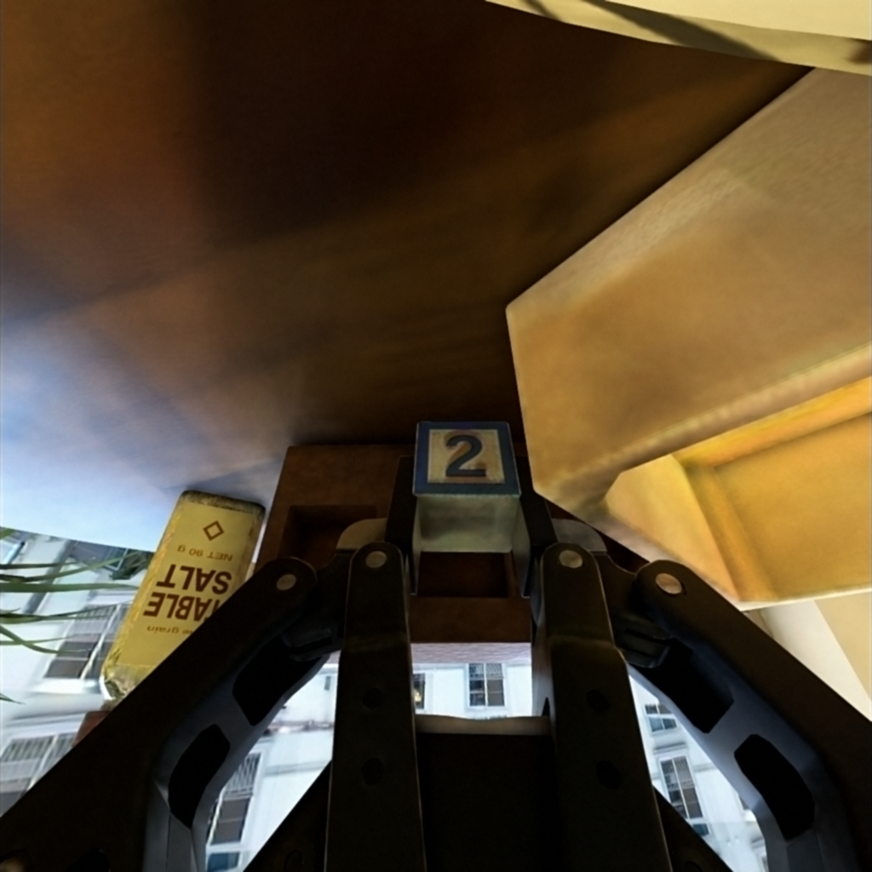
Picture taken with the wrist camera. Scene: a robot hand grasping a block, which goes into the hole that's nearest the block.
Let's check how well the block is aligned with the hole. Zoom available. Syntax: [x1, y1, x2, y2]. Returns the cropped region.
[320, 450, 530, 660]
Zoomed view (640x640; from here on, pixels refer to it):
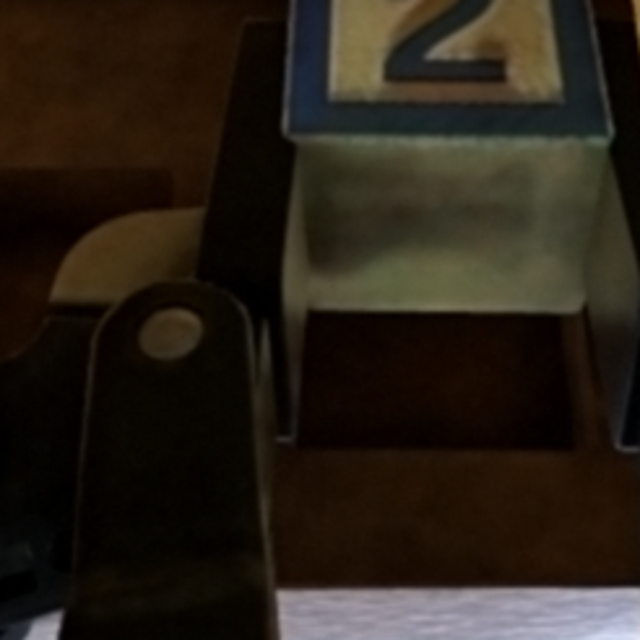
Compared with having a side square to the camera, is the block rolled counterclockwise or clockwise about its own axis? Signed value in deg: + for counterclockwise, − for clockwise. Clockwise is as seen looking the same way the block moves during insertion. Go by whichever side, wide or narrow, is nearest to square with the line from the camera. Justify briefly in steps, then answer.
Across its leading end, its midline runs from (306, 195) to (567, 195)
Square to the camera, that would run from (307, 187) to (567, 203)
So it's rolled about 4° counterclockwise
So: 4
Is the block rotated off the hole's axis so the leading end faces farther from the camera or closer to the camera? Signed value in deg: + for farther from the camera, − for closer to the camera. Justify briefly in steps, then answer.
Leading end at (436, 195)
20 mm back along its center line: (441, 81)
If it were straight, that would be at (442, 106)
The difference has a component of 26.1 px farther from the camera
At about 8.36 px/mm, that's 26.1 / 8.36 = 3.1 mm
Its rear end leans asin(3.1 / 20) = 9° that way, so its leading end points closer to the camera
So: -9
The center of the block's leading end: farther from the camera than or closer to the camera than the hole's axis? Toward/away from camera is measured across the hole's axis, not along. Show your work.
Leading end at (436, 195), hole at (434, 295)
Gap along the axis ≈ 9.6 mm
Pushed straight in, it lands at (434, 231)
Its miss has a component of 64.1 px farther from the camera
Scale that way ≈ 7.91 px/mm
Offset = 64.1 / 7.91 = 8.1 mm
So: farther
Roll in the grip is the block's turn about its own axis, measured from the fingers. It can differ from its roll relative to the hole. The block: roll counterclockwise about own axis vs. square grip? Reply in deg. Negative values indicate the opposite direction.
0
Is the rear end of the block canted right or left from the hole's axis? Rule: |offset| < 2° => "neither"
neither
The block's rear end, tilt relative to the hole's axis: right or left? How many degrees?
1° left
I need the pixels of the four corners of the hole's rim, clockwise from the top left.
(293, 163), (564, 160), (599, 449), (283, 451)
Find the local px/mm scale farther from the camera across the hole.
8.2
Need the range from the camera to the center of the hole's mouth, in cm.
14.8 cm
